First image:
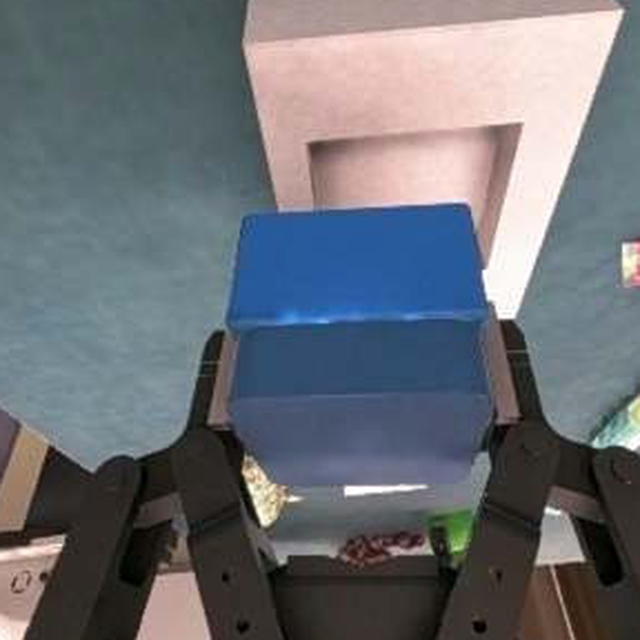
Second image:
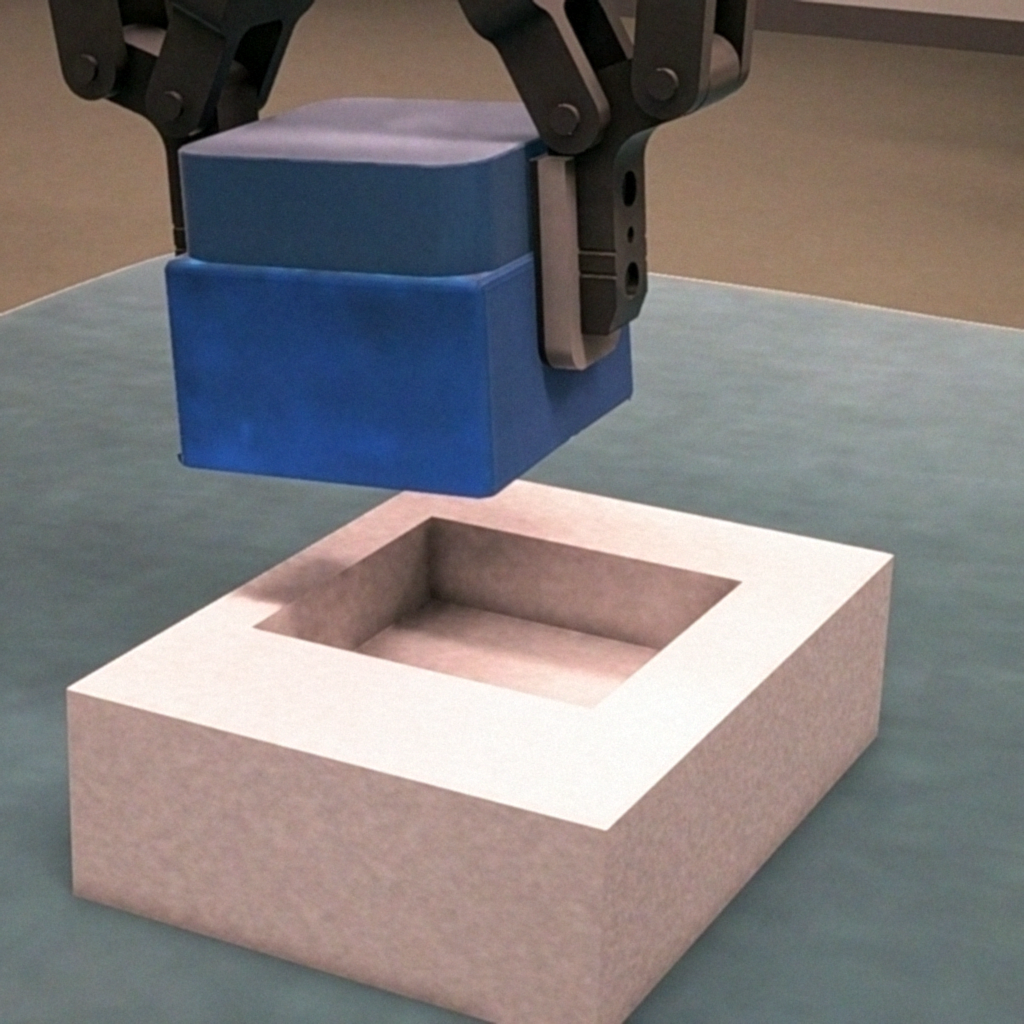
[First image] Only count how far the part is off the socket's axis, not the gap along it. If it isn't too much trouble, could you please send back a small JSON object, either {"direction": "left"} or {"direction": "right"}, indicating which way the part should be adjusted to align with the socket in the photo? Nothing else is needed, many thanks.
{"direction": "right"}

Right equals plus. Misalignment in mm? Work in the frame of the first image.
-20.4 mm

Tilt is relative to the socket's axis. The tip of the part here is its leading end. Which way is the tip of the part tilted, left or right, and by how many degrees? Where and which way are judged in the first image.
Right, 5 degrees

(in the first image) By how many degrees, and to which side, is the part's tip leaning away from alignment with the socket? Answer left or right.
5 degrees, right

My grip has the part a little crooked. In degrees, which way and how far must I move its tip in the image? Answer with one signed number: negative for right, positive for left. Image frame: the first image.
5°
